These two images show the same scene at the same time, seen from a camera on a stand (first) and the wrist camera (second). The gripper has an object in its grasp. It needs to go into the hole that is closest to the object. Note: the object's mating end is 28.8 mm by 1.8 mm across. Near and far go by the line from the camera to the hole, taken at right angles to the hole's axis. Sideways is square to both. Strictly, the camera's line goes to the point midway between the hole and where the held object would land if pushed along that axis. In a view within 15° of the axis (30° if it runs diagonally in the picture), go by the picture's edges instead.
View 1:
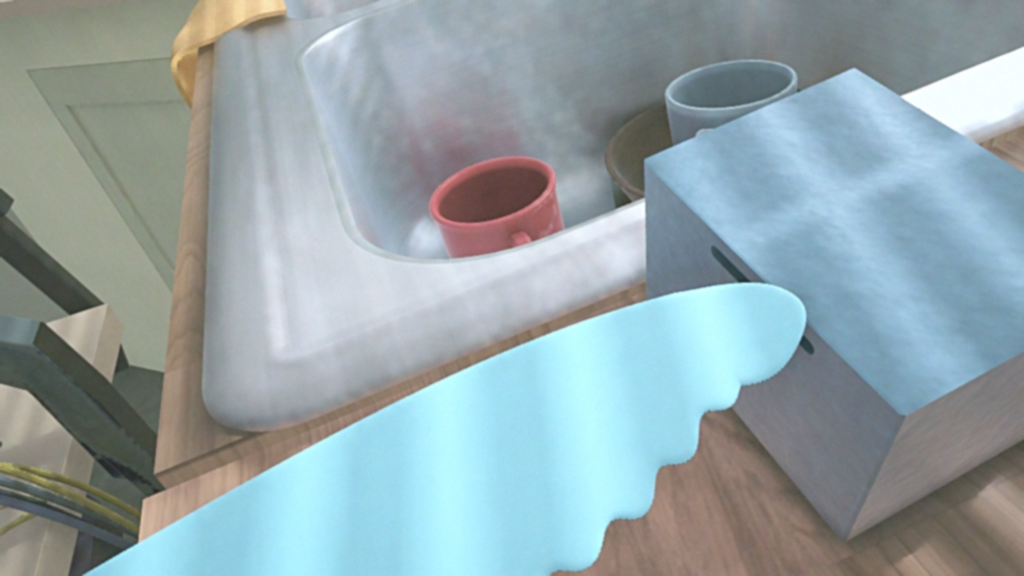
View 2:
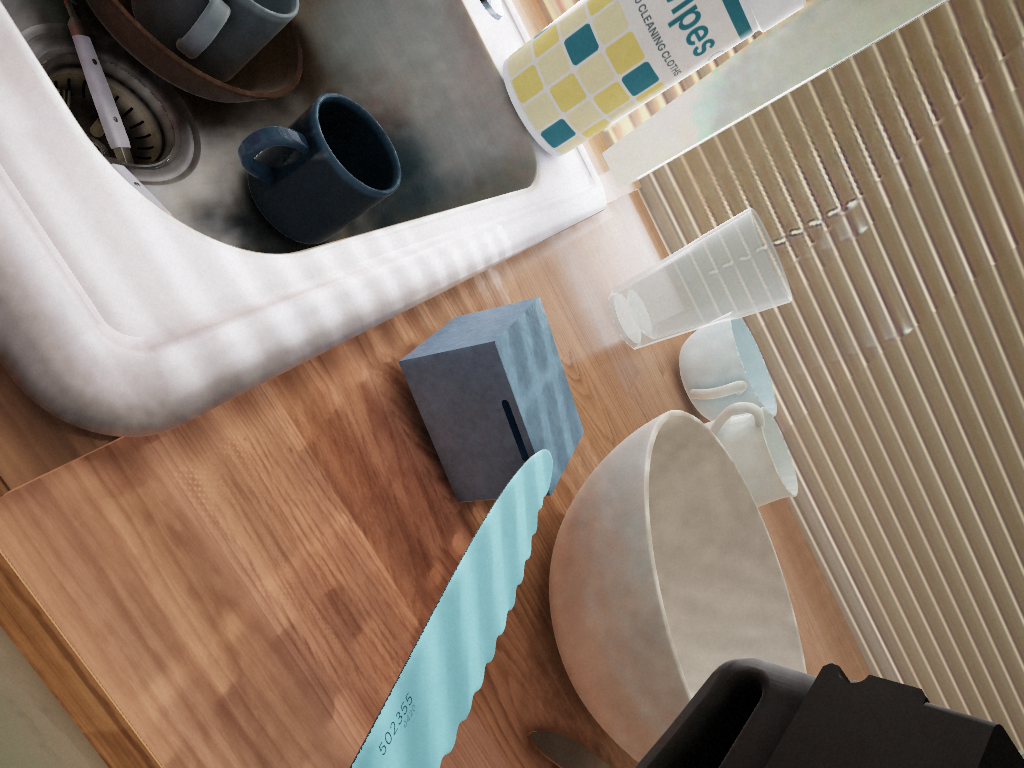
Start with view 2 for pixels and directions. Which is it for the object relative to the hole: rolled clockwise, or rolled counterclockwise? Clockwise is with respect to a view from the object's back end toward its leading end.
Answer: Clockwise
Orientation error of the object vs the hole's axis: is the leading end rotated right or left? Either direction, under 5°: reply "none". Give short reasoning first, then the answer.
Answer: Leading end at [550, 456]
50 mm back along its center line: [509, 534]
If it were straight, that would be at [507, 531]
The difference has a component of 2.5 px right
At about 2.86 px/mm, that's 2.5 / 2.86 = 0.9 mm
Its back end leans asin(0.9 / 50) = 1° that way, so its leading end points left
Final answer: none
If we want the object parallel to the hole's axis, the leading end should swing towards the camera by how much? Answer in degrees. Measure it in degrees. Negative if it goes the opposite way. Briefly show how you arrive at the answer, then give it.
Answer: If it were straight, the object would be seen about 37° from end-on
It's seen about 38° from end-on
Its back end leans 38 - 37 = 1° away from the camera, so its leading end points towards the camera
Final answer: -1
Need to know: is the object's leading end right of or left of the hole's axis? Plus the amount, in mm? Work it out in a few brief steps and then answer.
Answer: Leading end at [550, 456], hole at [515, 431]
Gap along the axis ≈ 3.3 mm
Pushed straight in, it lands at [553, 452]
Its miss has a component of 43.0 px right
Scale that way ≈ 2.36 px/mm
Offset = 43.0 / 2.36 = 18.2 mm
Final answer: Right, 18.2 mm
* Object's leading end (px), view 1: [797, 298]
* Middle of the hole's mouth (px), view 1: [758, 296]
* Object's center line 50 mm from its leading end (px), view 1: [527, 439]
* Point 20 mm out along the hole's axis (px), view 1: [668, 341]
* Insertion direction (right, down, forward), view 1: [0.90, -0.41, 0.18]
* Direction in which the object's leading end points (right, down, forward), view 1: [0.89, -0.42, 0.20]
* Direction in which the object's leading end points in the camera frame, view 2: [0.35, -0.45, 0.82]
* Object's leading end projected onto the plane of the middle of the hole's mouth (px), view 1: [814, 290]
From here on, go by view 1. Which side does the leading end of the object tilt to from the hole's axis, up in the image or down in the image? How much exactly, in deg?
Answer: Up, 1°
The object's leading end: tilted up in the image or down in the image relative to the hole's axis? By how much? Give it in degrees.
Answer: Up, 1°
